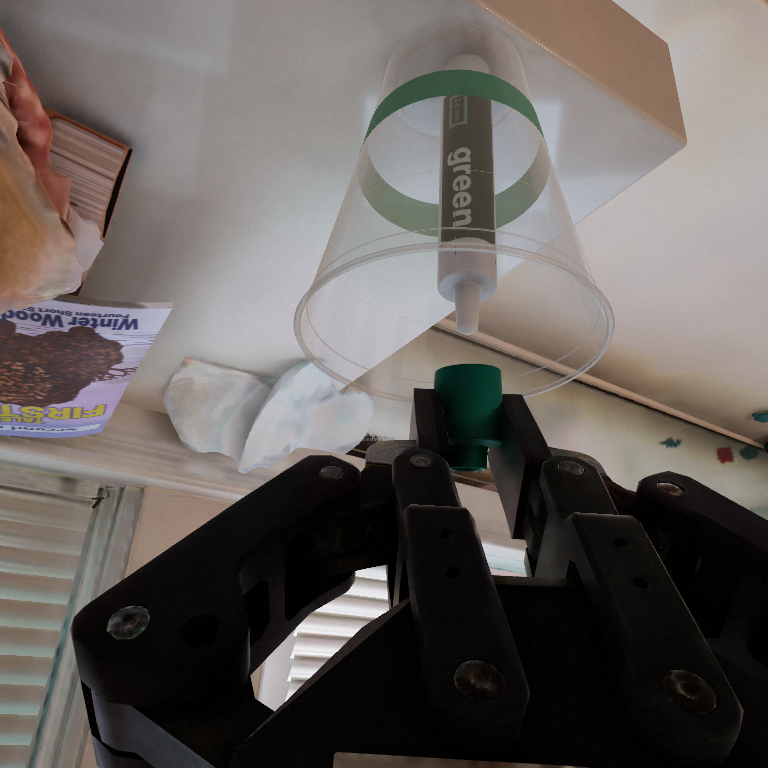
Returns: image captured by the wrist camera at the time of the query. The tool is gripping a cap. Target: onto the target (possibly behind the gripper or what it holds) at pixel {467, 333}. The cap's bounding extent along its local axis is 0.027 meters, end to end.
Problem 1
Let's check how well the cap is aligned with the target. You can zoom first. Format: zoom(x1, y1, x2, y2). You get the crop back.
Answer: zoom(380, 290, 580, 490)
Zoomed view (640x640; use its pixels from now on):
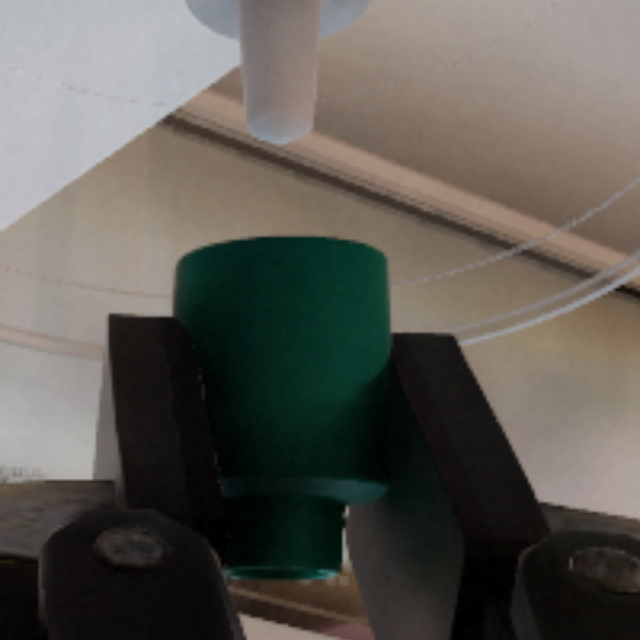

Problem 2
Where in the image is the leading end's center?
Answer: (280, 258)

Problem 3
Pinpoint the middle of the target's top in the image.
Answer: (279, 139)

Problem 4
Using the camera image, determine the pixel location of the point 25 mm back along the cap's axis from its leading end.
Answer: (277, 547)

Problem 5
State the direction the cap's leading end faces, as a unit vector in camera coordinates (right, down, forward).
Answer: [0.04, -0.97, 0.24]

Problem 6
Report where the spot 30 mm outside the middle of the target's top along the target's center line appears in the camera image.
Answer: (279, 450)

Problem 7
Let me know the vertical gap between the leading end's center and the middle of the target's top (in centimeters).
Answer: 1.30 cm

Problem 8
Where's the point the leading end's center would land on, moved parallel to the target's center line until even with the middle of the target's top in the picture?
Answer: (280, 128)

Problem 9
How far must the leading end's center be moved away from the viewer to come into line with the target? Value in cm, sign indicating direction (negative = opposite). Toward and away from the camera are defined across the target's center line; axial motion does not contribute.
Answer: 0.19

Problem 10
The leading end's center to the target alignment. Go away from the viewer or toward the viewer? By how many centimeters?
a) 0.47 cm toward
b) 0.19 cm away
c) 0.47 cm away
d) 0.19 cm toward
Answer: b

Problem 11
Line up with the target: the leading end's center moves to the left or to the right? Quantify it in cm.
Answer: left, 0.01 cm

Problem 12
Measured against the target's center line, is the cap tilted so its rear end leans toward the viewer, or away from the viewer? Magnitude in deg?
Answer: away, 11°

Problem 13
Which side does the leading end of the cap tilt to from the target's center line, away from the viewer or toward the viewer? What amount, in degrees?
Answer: toward, 11°
